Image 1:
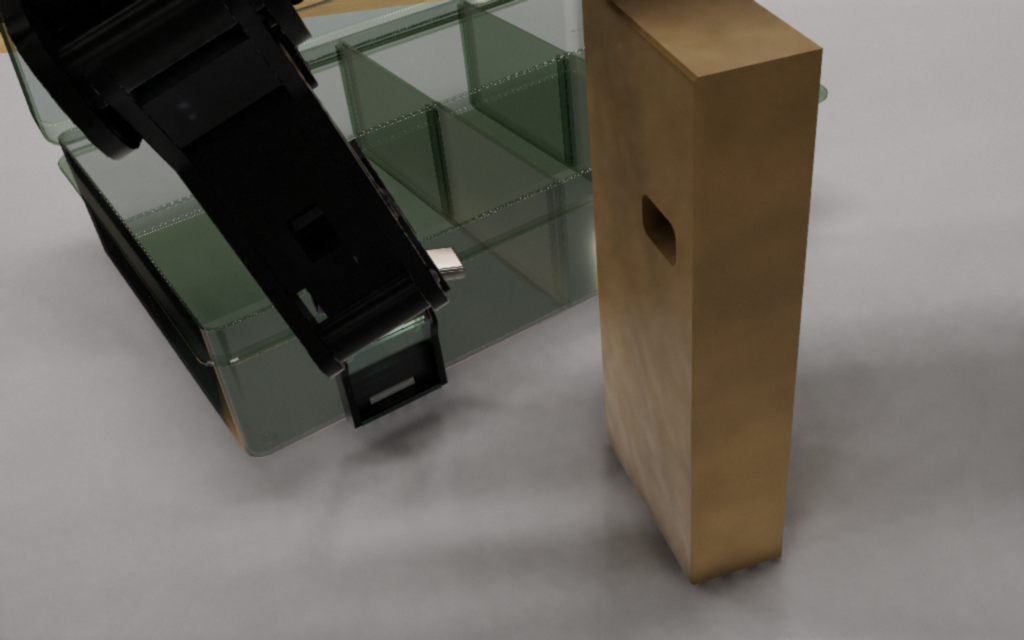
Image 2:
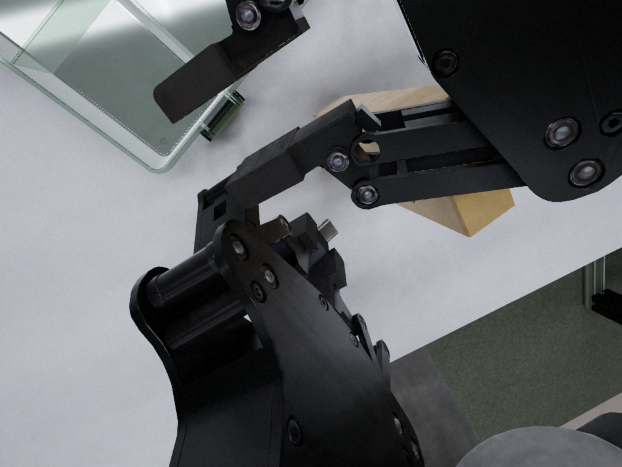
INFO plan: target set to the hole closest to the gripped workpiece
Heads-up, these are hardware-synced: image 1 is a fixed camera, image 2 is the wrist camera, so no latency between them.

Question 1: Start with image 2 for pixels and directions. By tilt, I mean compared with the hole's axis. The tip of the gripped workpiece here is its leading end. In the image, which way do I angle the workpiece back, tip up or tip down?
Tip down
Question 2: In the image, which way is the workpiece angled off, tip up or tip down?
Tip up
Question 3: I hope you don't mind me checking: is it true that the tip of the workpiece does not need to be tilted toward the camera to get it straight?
No
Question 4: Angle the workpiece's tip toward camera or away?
toward
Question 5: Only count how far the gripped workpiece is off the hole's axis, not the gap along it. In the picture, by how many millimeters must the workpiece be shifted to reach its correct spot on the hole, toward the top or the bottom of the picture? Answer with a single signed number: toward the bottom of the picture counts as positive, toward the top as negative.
+5 mm
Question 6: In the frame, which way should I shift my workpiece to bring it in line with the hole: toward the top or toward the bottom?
bottom
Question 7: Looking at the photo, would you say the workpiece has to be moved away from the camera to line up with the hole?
Yes
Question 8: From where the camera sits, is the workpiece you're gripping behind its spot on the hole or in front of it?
In front
